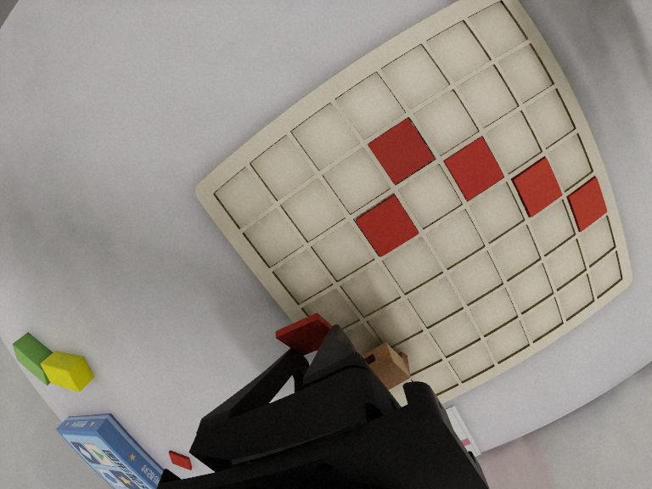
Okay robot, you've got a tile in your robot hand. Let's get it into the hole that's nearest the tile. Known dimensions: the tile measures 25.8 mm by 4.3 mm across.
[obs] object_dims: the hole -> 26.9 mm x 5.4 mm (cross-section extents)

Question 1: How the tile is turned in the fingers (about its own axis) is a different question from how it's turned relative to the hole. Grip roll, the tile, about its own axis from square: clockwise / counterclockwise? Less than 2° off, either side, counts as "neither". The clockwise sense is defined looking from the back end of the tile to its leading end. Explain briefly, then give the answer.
Across its leading end, its midline runs from (302, 352) to (342, 336)
Square in the fingers, that would run from (302, 354) to (341, 334)
So it's rolled about 6° clockwise
=> clockwise
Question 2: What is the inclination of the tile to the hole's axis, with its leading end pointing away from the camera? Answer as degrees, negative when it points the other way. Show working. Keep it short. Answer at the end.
Leading end at (321, 345)
20 mm back along its center line: (301, 330)
If it were straight, that would be at (299, 327)
The difference has a component of 3.7 px toward the camera
At about 1.18 px/mm, that's 3.7 / 1.18 = 3.1 mm
Its back end leans asin(3.1 / 20) = 9° that way, so its leading end points away from the camera
=> 9
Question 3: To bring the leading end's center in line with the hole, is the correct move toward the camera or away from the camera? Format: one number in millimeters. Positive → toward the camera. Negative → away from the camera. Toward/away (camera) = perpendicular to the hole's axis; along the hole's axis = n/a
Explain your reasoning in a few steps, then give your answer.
Leading end at (321, 345), hole at (355, 367)
Gap along the axis ≈ 28.3 mm
Pushed straight in, it lands at (348, 366)
Its miss has a component of 6.5 px away from the camera
Scale that way ≈ 1.22 px/mm
Offset = 6.5 / 1.22 = 5.3 mm
=> 5.3
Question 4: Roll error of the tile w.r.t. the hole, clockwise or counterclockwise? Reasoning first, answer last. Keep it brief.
Across its leading end, its midline runs from (302, 352) to (342, 336)
Matched to the hole, that would run from (302, 355) to (341, 334)
So it's rolled about 7° clockwise
=> clockwise
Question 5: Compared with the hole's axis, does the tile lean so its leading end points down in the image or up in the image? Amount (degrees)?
up, 1°
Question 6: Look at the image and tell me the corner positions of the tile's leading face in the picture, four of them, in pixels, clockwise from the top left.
(302, 349), (341, 333), (342, 339), (302, 356)
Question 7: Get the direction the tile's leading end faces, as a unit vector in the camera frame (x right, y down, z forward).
[0.50, 0.59, 0.63]
